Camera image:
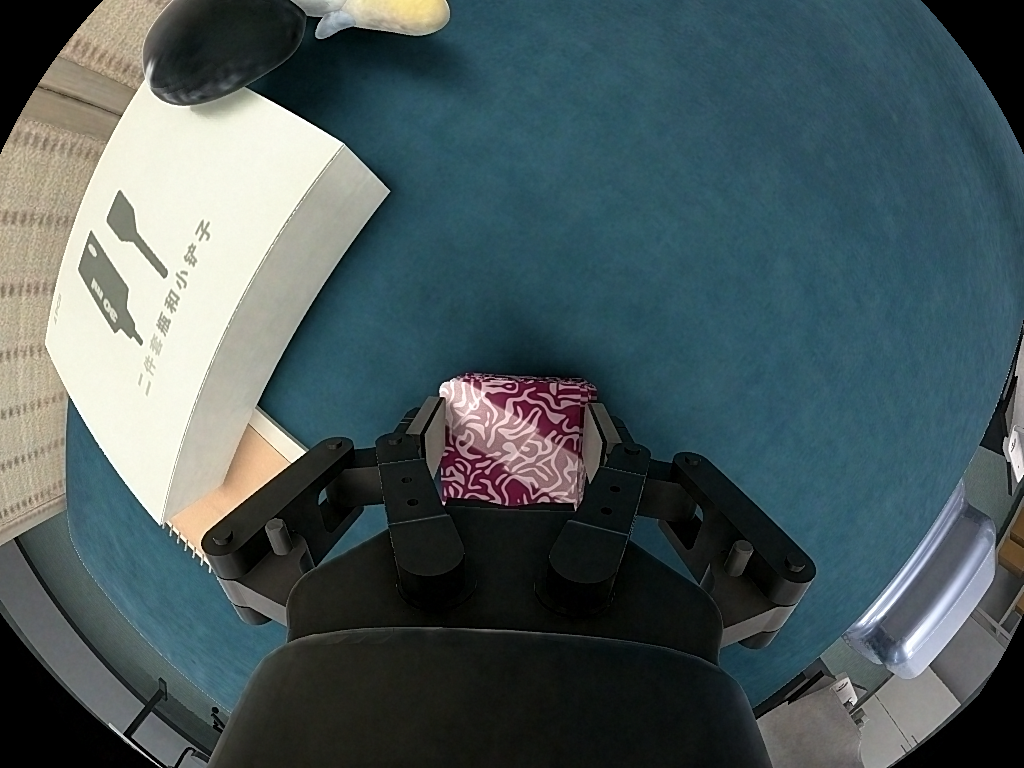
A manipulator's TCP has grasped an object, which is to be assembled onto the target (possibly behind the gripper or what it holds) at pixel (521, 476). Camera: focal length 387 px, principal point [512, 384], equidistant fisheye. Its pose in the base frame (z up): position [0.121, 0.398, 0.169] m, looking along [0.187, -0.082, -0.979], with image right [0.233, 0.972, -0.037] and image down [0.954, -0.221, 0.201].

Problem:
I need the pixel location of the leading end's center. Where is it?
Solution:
[514, 481]
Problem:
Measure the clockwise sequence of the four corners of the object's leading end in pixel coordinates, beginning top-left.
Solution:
[451, 375], [591, 383], [571, 570], [447, 562]
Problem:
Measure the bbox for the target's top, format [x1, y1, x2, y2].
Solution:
[455, 374, 599, 558]
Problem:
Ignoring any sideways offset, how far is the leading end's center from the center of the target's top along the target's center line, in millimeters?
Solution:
6.3 mm
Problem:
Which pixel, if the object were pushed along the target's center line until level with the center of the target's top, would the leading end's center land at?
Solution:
[515, 475]
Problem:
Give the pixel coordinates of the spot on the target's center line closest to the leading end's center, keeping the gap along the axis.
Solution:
[521, 483]
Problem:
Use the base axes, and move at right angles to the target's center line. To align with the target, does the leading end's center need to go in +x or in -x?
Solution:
+x
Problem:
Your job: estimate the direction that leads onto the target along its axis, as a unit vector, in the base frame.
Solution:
[0.00, 0.00, -1.00]
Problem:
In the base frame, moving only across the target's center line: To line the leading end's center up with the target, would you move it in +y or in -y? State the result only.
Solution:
+y
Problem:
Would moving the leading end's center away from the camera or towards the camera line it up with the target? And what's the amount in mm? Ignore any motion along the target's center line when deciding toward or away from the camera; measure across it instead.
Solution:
Away, 0.6 mm
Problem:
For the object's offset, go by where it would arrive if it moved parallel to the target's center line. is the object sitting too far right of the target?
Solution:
no
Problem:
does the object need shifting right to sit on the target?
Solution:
yes
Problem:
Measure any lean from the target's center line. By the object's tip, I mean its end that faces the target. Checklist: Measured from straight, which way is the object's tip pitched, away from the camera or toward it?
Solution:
The tip is pitched 6.7° away from the camera.
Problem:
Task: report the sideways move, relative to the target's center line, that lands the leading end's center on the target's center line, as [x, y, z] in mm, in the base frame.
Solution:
[1.3, 2.5, 0.0]
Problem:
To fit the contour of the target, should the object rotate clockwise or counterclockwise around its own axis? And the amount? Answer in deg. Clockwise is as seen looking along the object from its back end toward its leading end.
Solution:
Clockwise, 0.9 deg
